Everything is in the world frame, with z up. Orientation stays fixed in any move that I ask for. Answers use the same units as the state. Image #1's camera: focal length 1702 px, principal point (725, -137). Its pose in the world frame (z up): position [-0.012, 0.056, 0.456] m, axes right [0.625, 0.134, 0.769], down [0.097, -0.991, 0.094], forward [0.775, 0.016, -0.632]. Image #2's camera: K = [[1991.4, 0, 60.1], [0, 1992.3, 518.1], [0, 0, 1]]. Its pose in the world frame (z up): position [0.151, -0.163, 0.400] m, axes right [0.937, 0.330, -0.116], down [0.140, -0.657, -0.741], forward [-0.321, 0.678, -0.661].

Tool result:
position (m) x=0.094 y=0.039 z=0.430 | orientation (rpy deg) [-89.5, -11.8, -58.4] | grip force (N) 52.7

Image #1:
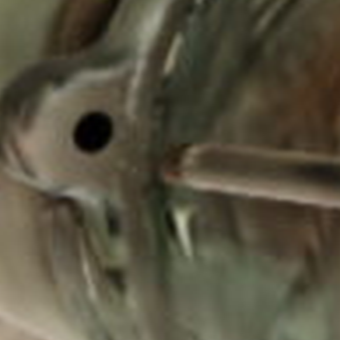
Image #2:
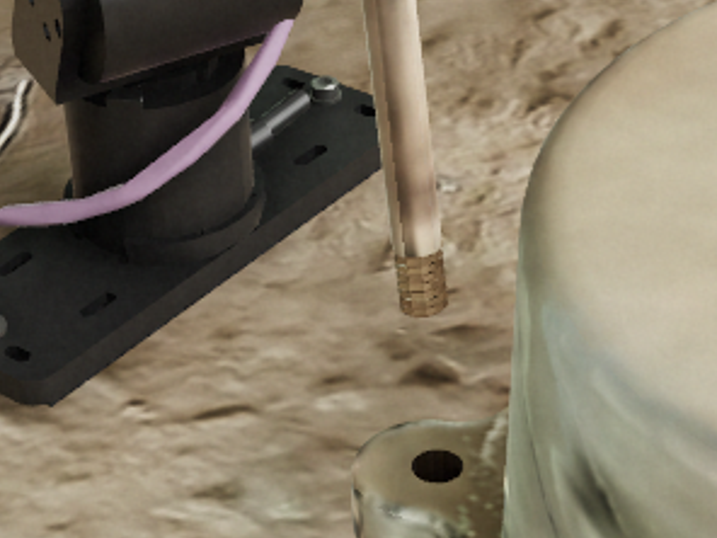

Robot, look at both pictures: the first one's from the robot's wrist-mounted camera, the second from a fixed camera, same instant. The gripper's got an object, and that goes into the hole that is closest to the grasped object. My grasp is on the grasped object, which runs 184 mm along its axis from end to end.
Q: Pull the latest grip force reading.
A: 52.7 N

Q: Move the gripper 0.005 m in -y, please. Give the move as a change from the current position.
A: x=0.000 y=-0.005 z=0.000

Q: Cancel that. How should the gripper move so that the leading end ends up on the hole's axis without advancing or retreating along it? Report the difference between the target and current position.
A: x=0.002 y=0.000 z=0.000
